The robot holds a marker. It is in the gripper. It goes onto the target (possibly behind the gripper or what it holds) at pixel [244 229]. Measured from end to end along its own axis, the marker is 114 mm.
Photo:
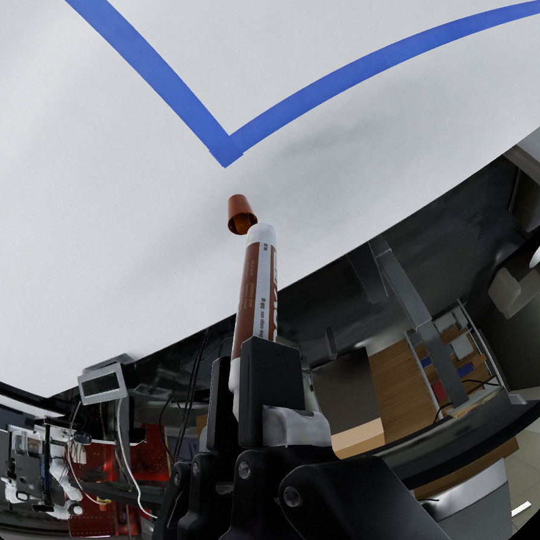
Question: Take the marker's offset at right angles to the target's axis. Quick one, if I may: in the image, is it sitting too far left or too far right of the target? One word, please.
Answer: right
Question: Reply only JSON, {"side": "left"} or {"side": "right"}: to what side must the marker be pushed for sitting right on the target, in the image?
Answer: {"side": "left"}
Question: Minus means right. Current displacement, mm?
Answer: -9.5 mm
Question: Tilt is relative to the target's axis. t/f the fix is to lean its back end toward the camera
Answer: false
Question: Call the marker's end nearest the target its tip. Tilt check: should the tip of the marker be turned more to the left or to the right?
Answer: left
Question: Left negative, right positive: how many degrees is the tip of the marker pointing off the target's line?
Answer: 13°
